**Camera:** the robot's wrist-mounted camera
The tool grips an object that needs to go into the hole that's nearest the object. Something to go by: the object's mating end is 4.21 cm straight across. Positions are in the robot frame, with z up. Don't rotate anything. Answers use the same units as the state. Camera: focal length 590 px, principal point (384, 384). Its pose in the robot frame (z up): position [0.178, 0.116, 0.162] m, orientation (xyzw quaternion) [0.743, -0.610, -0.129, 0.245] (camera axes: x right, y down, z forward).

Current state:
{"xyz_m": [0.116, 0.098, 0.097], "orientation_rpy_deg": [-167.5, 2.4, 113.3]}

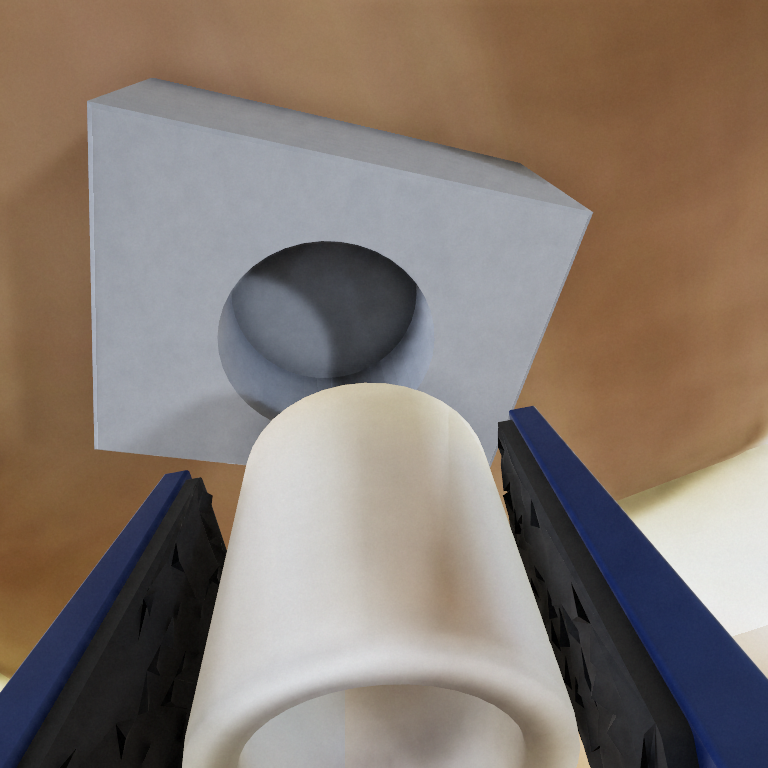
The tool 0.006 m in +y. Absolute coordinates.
[0.116, 0.104, 0.097]

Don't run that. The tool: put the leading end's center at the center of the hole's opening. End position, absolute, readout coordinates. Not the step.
[0.128, 0.106, 0.070]
